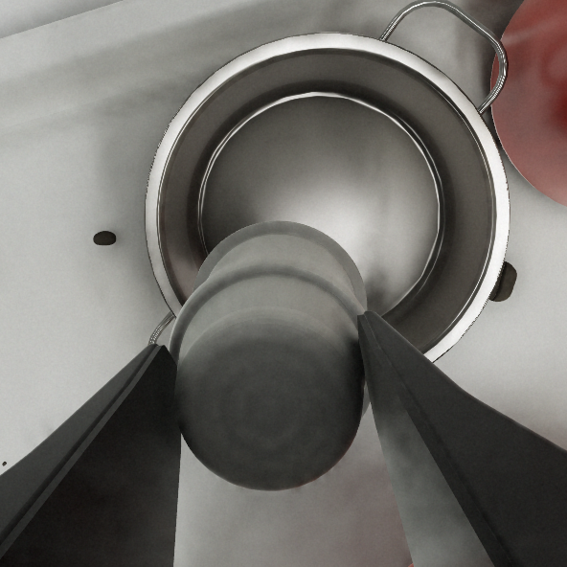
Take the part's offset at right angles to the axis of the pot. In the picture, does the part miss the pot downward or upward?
It misses downward in the picture.
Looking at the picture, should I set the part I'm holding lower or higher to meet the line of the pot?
higher
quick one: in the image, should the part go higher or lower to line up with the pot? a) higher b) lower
a
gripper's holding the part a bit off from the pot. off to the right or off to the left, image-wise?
to the left
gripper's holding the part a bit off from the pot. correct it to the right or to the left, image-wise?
to the right
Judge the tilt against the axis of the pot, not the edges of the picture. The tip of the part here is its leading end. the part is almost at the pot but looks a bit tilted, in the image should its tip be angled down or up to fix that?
its tip should be angled down.
